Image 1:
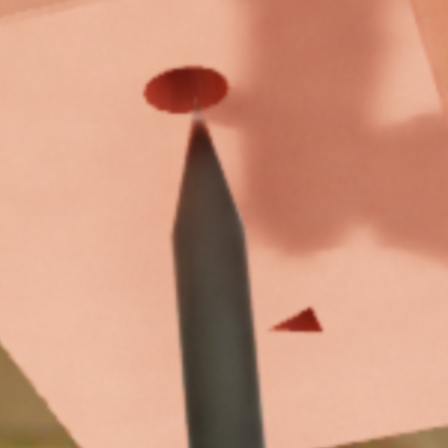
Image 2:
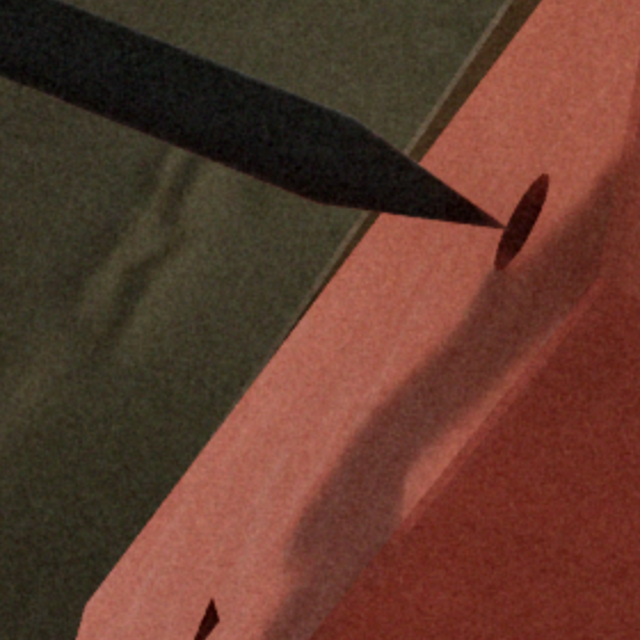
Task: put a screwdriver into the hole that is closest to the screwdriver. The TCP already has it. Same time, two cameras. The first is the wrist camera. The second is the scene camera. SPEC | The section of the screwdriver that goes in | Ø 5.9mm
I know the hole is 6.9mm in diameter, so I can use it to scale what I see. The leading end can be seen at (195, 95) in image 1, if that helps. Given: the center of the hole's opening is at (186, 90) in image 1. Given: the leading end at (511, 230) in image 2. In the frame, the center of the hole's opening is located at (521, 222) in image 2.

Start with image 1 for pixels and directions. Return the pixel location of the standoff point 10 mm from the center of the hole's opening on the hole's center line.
(197, 196)
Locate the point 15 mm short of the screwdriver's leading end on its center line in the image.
(212, 270)
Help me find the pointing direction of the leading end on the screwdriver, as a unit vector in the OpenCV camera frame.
[-0.07, -0.93, 0.35]
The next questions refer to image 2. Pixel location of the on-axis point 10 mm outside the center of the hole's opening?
(384, 151)
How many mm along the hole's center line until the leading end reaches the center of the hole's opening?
0.4 mm
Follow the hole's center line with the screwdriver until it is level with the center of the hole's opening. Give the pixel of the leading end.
(516, 233)
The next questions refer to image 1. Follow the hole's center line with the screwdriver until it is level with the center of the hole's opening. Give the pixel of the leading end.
(195, 91)
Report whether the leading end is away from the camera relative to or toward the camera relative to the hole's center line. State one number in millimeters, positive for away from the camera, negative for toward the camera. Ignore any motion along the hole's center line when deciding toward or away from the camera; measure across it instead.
0.3
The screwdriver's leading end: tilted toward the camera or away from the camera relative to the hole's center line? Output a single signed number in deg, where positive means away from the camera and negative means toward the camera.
-10
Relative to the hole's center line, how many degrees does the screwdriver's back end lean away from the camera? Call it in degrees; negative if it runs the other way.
10
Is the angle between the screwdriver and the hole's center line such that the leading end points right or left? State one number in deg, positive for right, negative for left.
1
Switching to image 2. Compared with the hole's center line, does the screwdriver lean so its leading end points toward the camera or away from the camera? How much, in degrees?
8° toward
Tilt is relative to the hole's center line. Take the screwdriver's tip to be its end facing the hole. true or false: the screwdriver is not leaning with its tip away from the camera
true
